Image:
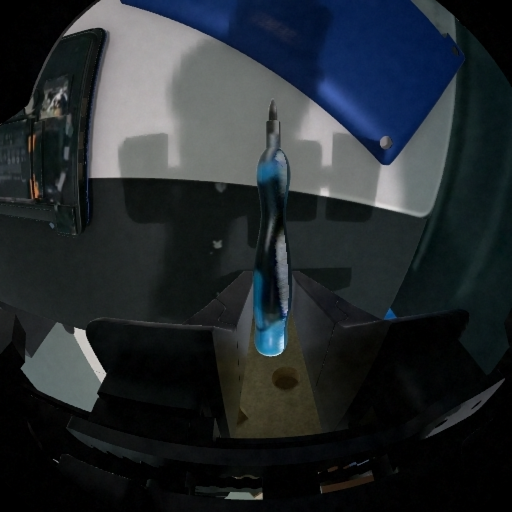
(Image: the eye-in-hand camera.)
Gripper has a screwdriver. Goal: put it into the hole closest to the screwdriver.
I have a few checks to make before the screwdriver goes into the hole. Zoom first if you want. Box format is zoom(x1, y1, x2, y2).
zoom(190, 190, 410, 410)
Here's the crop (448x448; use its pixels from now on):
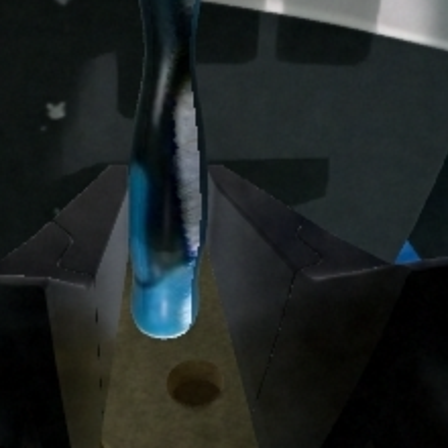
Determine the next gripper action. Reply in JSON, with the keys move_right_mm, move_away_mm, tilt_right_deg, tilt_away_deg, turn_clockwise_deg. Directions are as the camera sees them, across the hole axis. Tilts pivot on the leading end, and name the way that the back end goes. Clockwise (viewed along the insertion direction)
{"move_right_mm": 6.9, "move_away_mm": -0.5, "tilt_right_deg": -8, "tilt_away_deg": -12, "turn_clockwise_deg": 0}
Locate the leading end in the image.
(163, 324)
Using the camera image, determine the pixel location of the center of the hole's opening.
(195, 382)
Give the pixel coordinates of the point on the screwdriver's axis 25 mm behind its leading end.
(166, 242)
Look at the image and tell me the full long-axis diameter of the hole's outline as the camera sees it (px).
58
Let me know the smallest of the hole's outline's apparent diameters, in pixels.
48
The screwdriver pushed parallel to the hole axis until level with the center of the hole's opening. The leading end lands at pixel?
(172, 383)
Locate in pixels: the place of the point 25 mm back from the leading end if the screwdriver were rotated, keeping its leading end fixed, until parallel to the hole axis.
(153, 257)
